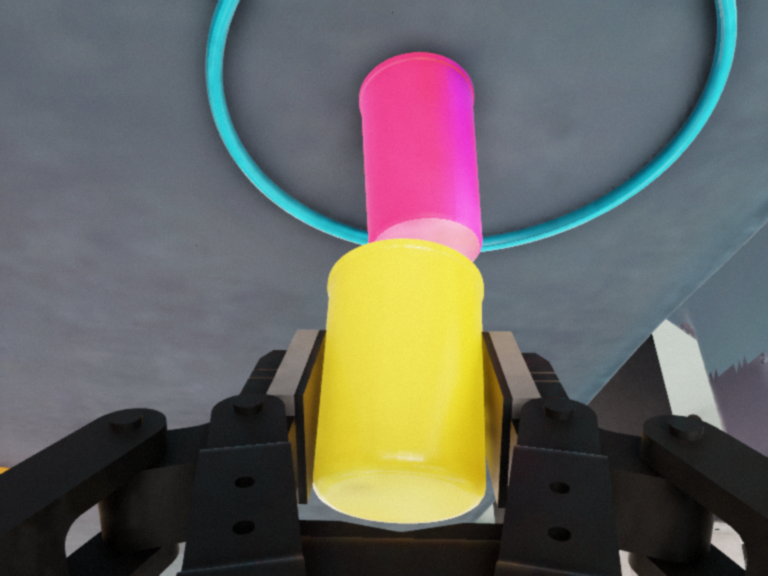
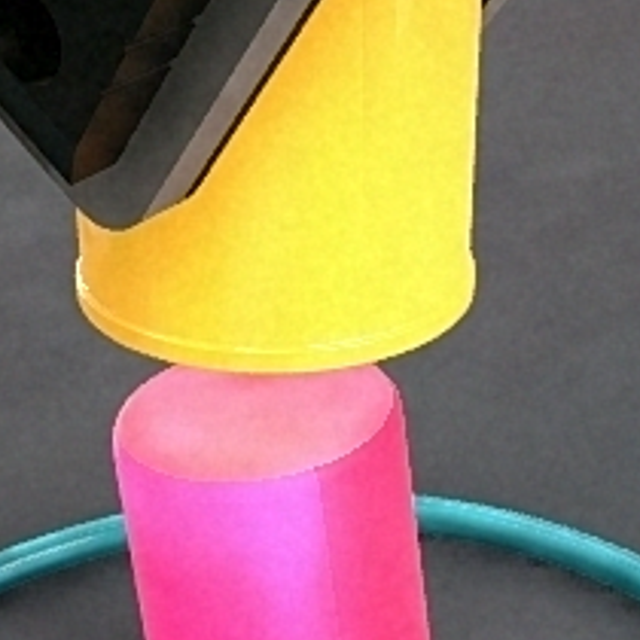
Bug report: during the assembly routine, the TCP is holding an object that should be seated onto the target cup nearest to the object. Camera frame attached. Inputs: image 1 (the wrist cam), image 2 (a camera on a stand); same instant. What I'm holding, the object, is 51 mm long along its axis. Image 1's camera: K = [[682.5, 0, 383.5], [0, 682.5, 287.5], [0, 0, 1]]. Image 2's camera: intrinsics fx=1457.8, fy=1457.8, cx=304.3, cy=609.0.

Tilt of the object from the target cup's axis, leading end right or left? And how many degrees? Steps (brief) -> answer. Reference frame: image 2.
Leading end at (276, 282)
10 mm back along its center line: (274, 178)
If it were straight, that would be at (262, 179)
The difference has a component of 11.2 px right
At about 11.06 px/mm, that's 11.2 / 11.06 = 1.0 mm
Its back end leans asin(1.0 / 10) = 6° that way, so its leading end points left
=> 6° left
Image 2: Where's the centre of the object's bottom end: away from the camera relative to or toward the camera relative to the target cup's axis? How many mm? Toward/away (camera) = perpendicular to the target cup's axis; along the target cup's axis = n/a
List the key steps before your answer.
Image 2: leading end at (276, 282), target cup at (253, 401)
Image 1: leading end at (405, 288), target cup at (426, 253)
Let g be the gap along the axis, d the offset away from image 2's camera, and s the offset to the right in image 2
s ≈ 3.7 mm
In image 2 it looks 10.7 mm out along the axis: 0.88 g + 0.48 d - 0.01 s = 10.7
In image 1 it looks -5.5 mm across the axis (right is positive): -0.8 d - 0.6 s = -5.5
Solving: g = 10.0 mm, d = 4.1 mm
=> 4.1 mm away
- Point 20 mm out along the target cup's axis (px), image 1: (430, 324)
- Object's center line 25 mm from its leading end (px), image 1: (402, 380)
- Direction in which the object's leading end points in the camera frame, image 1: [0.05, -0.81, 0.59]
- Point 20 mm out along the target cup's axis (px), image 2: (224, 201)
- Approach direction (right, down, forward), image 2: [0.11, 0.79, 0.60]
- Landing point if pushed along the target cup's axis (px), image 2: (288, 376)
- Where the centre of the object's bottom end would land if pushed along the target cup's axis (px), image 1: (403, 253)
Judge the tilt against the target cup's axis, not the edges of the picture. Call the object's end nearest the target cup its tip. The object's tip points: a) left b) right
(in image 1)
b
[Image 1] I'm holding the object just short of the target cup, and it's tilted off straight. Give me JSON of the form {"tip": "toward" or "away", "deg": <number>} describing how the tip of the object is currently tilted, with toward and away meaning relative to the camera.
{"tip": "away", "deg": 5}
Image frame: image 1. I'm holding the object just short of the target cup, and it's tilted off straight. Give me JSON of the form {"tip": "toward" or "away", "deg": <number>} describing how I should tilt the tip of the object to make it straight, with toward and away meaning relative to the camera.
{"tip": "toward", "deg": 5}
